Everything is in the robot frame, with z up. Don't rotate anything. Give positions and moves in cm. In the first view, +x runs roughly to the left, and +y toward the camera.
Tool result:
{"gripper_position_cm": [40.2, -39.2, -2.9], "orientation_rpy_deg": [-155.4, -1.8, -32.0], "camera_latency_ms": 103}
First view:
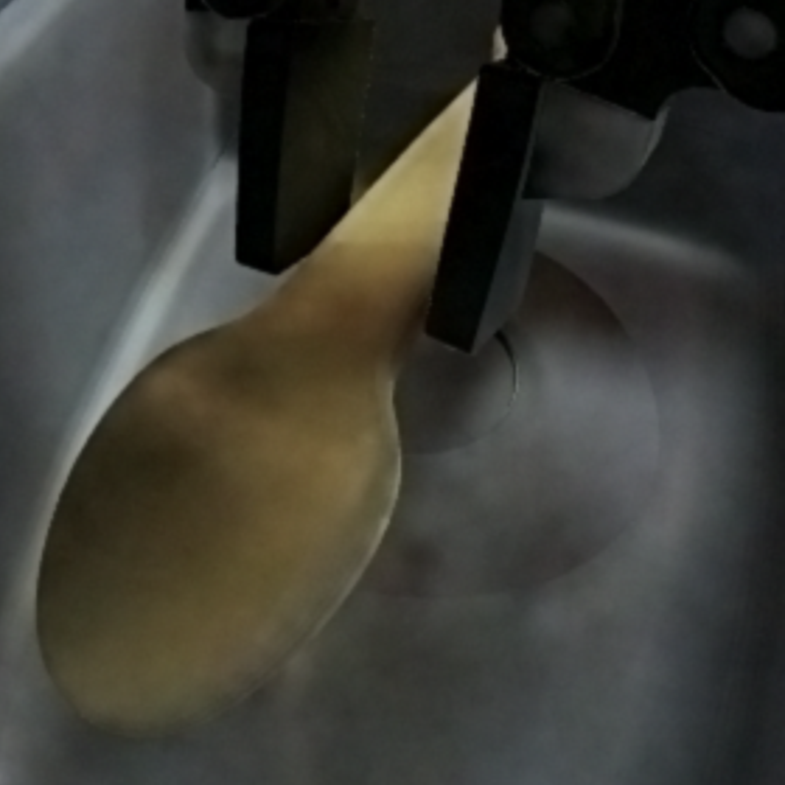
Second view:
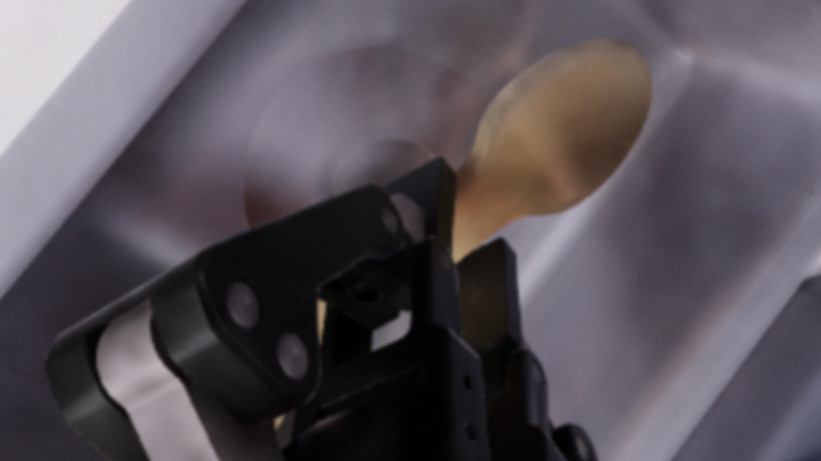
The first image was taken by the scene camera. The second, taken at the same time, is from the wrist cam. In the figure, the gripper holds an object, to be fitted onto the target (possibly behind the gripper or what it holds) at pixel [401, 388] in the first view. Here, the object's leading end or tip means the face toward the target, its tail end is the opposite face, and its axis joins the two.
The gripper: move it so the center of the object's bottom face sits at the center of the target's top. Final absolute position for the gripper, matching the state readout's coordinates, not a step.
[40.7, -39.1, -6.3]
